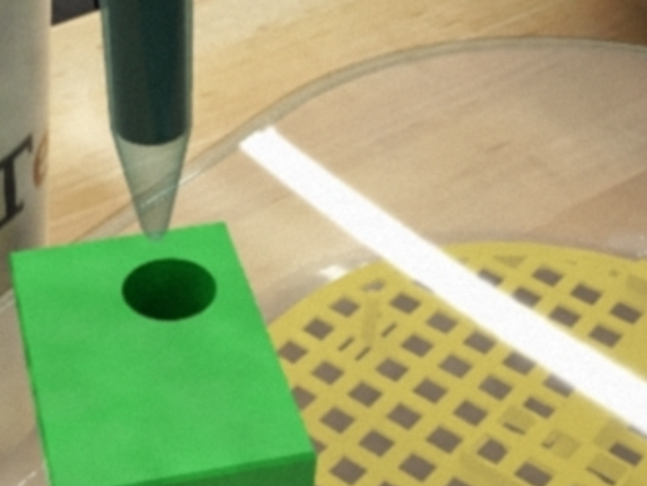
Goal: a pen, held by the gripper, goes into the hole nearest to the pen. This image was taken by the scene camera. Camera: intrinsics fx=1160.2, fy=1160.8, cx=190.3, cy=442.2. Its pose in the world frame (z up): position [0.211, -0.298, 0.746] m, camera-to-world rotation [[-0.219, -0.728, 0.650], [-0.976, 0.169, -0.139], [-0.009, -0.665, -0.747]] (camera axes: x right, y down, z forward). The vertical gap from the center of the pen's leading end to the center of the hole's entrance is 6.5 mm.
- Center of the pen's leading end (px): [155, 237]
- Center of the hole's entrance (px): [169, 288]
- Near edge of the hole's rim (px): [170, 320]
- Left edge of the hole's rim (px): [121, 290]
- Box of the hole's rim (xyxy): [121, 258, 216, 320]
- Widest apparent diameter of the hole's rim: 95 px
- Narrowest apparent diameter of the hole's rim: 62 px
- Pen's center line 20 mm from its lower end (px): [150, 111]
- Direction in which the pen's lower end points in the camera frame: [0.00, 0.67, 0.74]
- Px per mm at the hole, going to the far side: 4.6
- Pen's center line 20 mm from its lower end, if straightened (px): [150, 112]
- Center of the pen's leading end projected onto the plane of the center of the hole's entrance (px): [156, 272]
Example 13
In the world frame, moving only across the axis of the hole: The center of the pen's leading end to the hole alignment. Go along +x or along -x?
-x
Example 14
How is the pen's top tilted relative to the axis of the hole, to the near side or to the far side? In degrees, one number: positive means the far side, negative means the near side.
0
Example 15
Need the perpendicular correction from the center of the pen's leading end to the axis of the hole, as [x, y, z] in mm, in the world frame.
[-3.8, -1.1, 0.0]
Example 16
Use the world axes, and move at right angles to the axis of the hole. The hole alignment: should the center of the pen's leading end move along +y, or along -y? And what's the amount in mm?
1 mm -y
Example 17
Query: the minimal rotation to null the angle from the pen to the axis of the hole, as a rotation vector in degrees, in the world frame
[0, 0, 0]
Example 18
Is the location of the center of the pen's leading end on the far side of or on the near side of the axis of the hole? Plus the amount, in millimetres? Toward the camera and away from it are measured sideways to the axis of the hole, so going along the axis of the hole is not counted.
4 mm to the far side
